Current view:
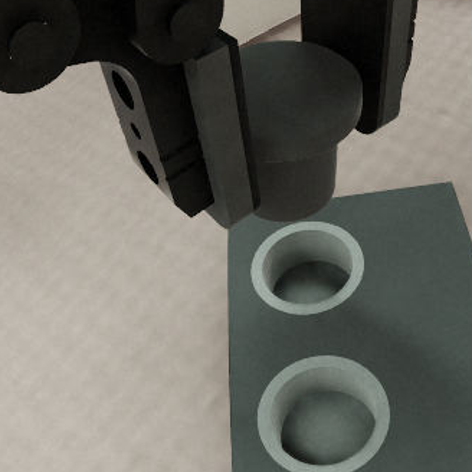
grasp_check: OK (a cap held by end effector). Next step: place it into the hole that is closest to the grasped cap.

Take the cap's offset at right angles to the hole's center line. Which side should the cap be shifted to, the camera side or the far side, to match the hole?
The far side, 1.7 mm.
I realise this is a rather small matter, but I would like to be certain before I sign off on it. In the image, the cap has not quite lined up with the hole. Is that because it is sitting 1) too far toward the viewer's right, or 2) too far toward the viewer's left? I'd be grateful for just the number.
2
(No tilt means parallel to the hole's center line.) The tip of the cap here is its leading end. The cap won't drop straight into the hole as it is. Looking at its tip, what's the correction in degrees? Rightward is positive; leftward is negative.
+5.4°
